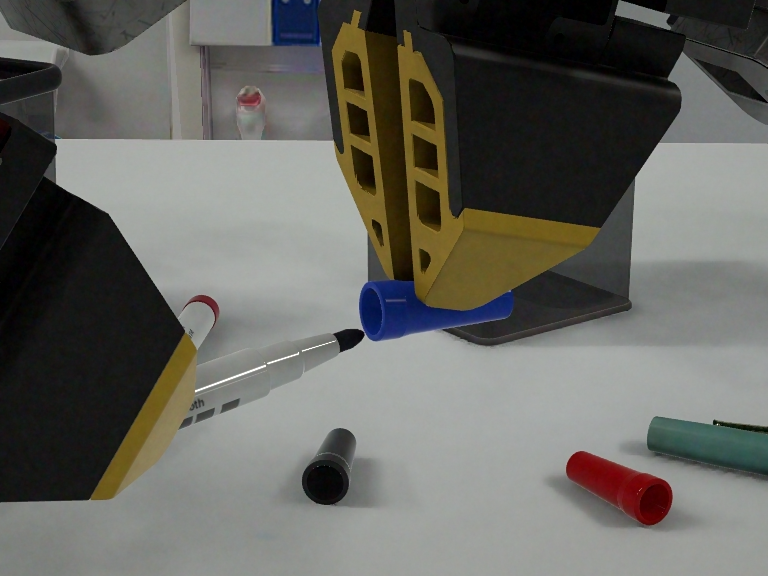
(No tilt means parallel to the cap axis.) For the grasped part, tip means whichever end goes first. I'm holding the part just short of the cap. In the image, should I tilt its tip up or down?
Down
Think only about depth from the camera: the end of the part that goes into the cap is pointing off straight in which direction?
Away from the camera
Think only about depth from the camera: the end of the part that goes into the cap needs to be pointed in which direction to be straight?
Toward the camera
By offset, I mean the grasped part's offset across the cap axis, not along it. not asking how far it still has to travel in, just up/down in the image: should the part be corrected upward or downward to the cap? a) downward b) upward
b
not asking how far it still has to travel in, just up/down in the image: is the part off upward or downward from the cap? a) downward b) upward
a
